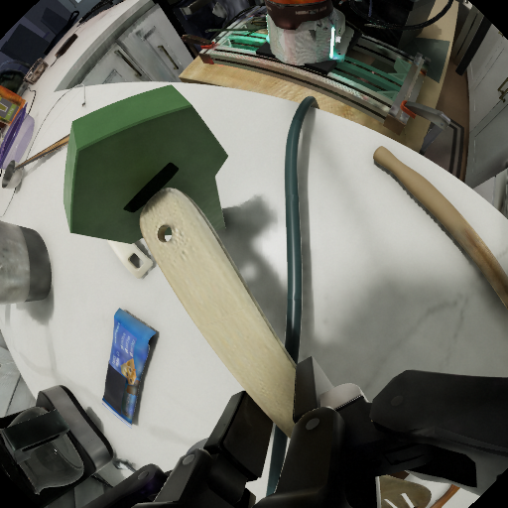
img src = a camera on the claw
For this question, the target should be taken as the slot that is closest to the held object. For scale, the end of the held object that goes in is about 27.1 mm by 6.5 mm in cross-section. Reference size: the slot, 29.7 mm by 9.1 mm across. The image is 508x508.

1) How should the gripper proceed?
Tilt the held object's rear end 6° to the near side, pivoting on its leading end. Move the held object 0.4 cm to the near side. Then slide it straight in.
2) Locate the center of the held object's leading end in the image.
(155, 197)
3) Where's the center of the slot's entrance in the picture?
(151, 189)
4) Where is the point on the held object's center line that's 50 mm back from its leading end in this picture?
(215, 294)
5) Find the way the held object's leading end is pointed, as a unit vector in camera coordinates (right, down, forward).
[-0.57, -0.82, 0.10]
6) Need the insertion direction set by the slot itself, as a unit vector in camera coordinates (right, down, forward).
[-0.57, -0.79, 0.20]
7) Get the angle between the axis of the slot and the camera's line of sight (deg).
51°
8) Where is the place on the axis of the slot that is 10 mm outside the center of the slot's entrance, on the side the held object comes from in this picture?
(160, 205)
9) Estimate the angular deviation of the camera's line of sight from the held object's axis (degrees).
59°
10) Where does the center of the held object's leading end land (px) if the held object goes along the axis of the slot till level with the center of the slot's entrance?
(153, 194)
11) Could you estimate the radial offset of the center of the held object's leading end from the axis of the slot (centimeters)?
0.4 cm
